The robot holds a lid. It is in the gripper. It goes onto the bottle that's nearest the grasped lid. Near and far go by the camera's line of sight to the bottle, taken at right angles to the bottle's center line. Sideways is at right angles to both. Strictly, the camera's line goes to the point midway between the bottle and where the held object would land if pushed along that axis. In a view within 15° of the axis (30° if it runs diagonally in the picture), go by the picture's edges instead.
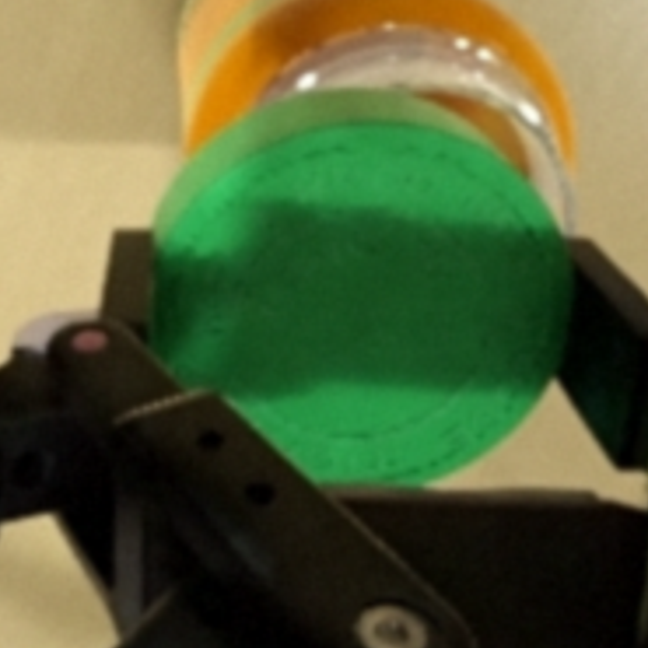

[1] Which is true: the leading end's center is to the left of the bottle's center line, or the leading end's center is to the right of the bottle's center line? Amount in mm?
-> 16 mm left

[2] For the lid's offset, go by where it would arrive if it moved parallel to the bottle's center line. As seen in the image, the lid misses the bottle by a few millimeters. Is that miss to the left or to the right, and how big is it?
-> To the left, 16 mm
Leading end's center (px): (338, 276)
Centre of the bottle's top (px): (415, 237)
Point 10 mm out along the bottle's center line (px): (429, 259)
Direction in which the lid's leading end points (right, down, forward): [0.00, -0.37, 0.93]
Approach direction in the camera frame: [0.00, -0.35, 0.94]
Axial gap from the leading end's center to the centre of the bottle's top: 14 mm
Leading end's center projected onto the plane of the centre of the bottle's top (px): (325, 243)
